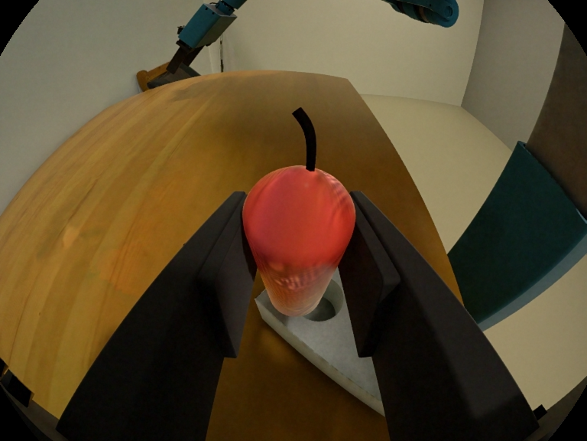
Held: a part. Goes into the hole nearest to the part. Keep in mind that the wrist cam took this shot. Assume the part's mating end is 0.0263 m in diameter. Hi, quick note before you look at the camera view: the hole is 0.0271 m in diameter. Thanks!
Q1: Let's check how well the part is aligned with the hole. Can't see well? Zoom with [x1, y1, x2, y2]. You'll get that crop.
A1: [130, 30, 470, 370]
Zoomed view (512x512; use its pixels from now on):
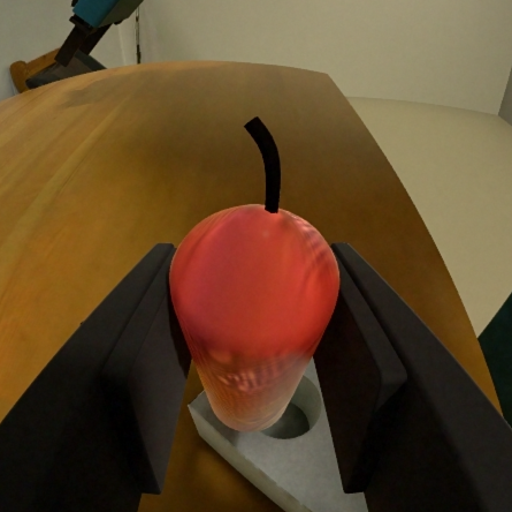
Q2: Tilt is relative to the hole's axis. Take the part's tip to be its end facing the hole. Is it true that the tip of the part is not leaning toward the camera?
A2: Yes
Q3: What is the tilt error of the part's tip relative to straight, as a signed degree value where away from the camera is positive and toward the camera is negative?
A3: +9°
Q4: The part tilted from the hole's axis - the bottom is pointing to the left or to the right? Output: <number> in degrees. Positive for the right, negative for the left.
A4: -1
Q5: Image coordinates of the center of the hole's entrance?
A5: (283, 402)
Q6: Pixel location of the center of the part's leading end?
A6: (248, 394)
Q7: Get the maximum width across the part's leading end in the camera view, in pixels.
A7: 79
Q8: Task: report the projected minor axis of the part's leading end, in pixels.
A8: 74
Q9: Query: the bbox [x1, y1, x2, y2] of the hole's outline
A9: [244, 369, 321, 439]
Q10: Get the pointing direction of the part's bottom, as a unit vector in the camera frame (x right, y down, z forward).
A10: [0.00, 0.54, 0.84]
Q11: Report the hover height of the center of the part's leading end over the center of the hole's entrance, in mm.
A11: 6
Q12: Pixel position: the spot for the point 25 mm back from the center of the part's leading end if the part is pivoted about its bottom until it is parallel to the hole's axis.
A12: (248, 355)
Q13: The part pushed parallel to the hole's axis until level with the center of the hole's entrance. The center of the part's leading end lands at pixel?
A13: (248, 401)
